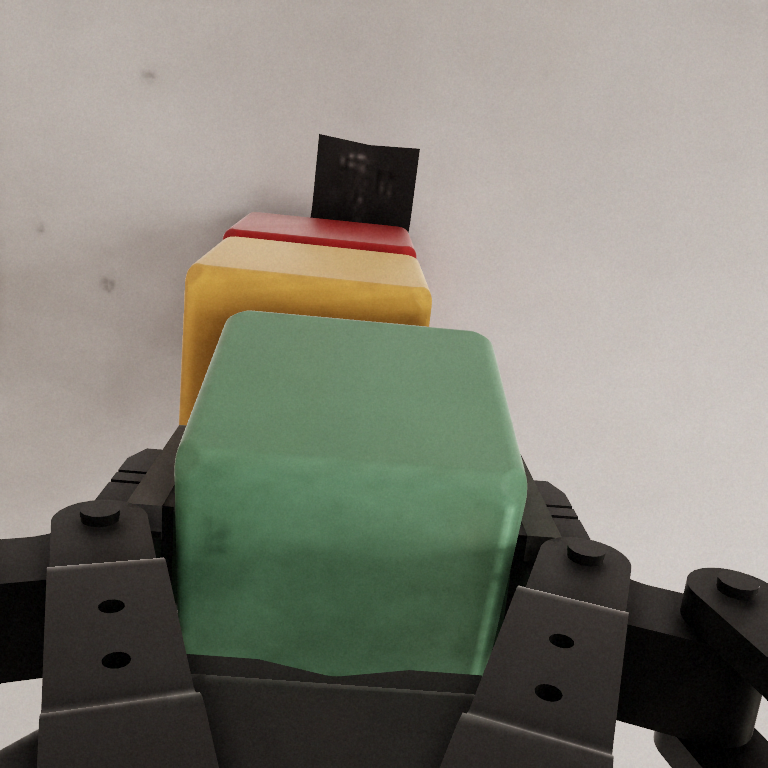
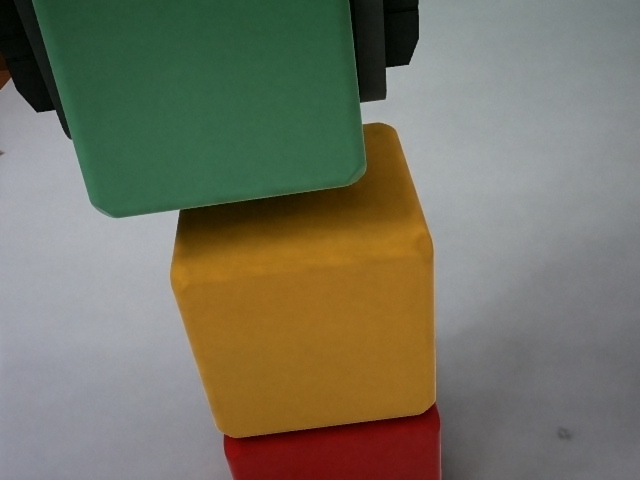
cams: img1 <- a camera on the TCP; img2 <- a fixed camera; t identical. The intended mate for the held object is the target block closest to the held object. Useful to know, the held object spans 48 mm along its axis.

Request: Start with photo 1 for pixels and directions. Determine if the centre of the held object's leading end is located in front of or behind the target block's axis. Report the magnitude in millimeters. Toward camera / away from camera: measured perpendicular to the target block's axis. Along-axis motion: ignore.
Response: Behind, 3.2 mm

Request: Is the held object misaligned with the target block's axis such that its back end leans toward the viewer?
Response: No

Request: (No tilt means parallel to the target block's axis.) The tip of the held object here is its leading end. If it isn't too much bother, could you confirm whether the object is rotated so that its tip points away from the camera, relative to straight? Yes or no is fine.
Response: No

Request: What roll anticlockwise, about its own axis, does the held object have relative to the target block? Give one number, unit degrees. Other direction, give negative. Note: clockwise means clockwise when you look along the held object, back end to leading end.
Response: +1

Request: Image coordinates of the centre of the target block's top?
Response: [299, 397]

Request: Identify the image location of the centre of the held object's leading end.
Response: [350, 428]

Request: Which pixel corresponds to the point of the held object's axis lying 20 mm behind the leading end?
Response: [347, 490]

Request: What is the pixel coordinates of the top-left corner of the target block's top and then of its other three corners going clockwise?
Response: [185, 266], [433, 292], [404, 516], [174, 495]

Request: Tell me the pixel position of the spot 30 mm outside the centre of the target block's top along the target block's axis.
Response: [286, 453]

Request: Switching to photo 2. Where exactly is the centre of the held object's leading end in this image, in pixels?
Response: [238, 162]

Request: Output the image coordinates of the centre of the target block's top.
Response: [294, 186]

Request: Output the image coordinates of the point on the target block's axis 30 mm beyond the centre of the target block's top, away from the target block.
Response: [271, 43]

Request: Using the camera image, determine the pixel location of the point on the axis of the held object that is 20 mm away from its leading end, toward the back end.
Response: [219, 62]

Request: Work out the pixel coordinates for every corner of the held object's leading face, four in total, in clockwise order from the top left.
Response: [142, 143], [344, 115], [368, 187], [94, 225]

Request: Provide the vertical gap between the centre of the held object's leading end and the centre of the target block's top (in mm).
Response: 5.1 mm

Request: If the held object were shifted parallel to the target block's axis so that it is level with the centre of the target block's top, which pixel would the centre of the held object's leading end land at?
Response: [242, 183]

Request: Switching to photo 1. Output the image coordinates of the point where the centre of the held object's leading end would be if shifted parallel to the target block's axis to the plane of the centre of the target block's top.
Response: [351, 419]

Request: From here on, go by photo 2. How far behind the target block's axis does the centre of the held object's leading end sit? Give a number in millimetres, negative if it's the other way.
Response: +4.5
